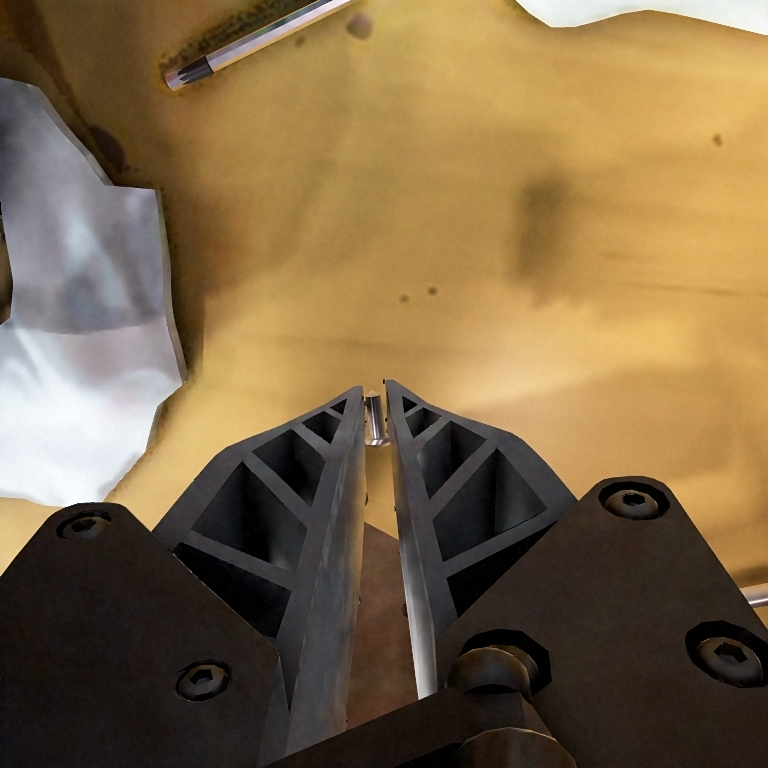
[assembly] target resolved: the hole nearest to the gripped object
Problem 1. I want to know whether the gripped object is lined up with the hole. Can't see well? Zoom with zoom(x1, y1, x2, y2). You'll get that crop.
zoom(210, 310, 560, 660)
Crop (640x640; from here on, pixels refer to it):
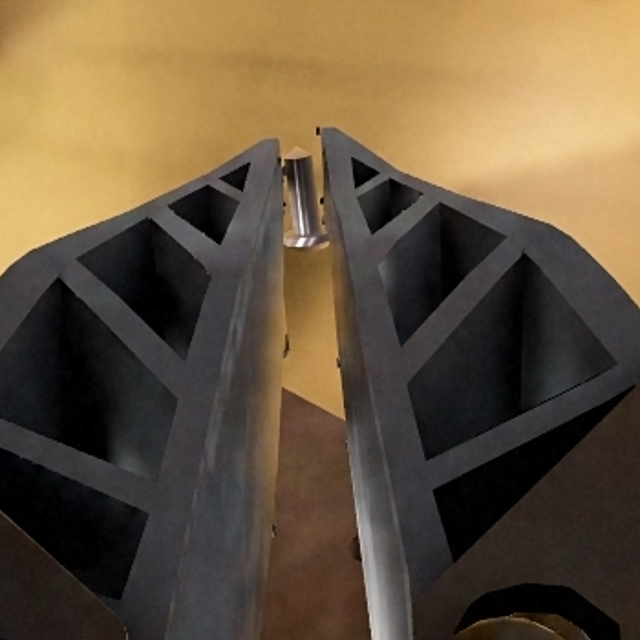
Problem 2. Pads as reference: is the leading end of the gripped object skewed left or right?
right
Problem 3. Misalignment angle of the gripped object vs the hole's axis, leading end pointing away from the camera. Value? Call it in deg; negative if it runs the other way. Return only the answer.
-5.9
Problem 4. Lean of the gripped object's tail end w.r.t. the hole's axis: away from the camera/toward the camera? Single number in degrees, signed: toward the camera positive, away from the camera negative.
-5.9
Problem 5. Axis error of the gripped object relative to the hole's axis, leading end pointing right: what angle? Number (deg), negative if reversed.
0.3
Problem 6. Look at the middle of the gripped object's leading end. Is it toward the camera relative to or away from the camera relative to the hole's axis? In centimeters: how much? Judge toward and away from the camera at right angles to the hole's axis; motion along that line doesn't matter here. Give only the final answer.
0.98 cm away
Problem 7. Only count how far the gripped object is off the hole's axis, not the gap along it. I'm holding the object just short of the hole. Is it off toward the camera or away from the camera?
It's off away from the camera.
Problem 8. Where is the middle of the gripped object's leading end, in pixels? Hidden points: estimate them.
(311, 249)
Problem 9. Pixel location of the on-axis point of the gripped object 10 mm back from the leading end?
(296, 150)
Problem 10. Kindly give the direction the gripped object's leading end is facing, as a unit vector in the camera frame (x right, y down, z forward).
[0.14, 0.98, 0.15]
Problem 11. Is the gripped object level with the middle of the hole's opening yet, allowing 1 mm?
no
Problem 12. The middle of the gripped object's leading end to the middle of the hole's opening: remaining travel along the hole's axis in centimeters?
2.76 cm
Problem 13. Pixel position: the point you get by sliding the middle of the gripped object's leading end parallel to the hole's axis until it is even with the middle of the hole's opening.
(345, 496)
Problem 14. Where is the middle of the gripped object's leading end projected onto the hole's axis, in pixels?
(344, 280)
